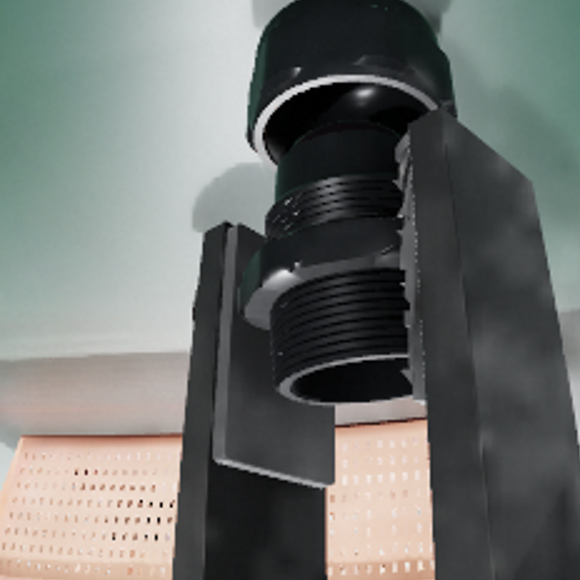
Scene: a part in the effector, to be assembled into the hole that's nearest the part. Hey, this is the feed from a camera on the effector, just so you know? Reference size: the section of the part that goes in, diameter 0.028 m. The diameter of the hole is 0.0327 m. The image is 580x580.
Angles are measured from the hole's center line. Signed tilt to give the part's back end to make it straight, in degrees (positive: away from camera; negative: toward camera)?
-4.8°
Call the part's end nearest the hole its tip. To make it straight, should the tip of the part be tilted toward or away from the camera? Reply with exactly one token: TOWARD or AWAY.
AWAY
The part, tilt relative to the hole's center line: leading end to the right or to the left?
Left
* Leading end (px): (346, 149)
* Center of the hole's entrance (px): (350, 139)
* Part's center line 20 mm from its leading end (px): (356, 244)
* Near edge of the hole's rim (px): (349, 82)
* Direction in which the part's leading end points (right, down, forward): [-0.10, -0.85, 0.51]
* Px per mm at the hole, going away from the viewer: 3.1
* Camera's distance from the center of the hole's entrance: 15.4 cm
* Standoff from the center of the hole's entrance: 2 mm
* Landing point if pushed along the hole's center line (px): (346, 139)
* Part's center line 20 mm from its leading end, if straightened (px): (349, 240)
